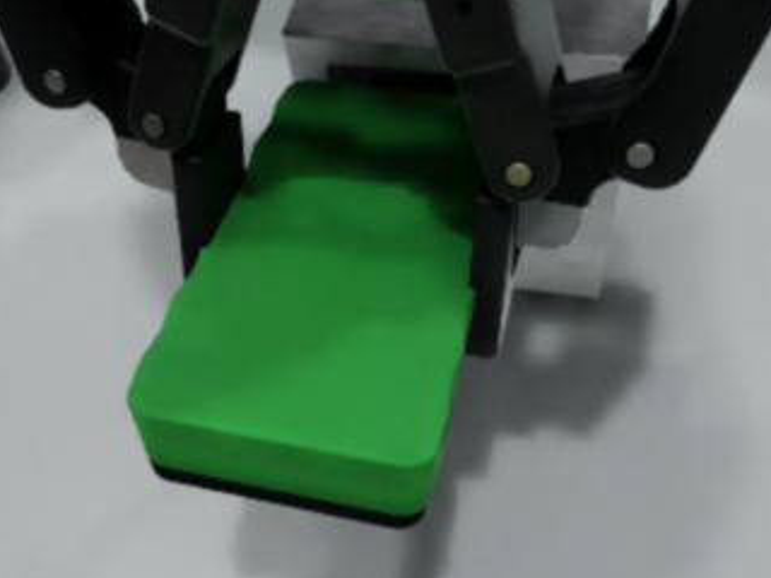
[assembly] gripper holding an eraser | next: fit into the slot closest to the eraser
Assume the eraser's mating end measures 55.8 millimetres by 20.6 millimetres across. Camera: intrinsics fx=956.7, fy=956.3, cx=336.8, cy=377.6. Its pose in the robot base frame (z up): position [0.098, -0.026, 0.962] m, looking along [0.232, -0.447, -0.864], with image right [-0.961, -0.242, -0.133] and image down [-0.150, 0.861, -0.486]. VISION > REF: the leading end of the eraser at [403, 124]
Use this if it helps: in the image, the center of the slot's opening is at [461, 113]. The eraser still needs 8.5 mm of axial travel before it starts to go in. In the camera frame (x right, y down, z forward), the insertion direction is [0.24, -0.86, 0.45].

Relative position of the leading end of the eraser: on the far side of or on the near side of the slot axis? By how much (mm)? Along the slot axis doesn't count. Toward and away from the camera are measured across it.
1 mm to the near side
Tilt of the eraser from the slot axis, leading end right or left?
right
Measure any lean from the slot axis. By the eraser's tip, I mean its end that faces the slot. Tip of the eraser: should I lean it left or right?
Left.
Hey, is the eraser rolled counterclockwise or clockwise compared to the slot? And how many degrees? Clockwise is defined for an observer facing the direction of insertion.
2.1 deg clockwise
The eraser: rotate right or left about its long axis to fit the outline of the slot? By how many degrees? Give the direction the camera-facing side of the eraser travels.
2.1 deg left
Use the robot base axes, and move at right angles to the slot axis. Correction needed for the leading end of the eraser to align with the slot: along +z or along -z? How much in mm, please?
4 mm -z
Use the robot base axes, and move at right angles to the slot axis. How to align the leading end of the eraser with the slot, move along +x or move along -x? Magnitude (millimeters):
12 mm -x
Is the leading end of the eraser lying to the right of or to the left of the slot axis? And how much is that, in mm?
13 mm left
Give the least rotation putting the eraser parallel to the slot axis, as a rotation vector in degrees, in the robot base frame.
[-11, 0, 0]
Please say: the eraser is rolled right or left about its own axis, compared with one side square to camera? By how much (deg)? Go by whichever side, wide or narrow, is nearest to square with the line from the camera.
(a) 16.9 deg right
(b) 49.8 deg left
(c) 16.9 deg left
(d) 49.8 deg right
c
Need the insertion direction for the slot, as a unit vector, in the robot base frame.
[0.00, -1.00, 0.00]
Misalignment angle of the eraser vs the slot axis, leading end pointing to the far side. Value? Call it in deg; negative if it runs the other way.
10.7
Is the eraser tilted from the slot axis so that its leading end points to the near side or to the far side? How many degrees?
10.7 deg to the far side
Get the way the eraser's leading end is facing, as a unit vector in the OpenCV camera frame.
[0.27, -0.75, 0.60]
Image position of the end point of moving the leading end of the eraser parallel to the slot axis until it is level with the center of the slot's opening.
[411, 98]
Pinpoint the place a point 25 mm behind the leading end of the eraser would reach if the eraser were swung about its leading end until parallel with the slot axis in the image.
[380, 206]
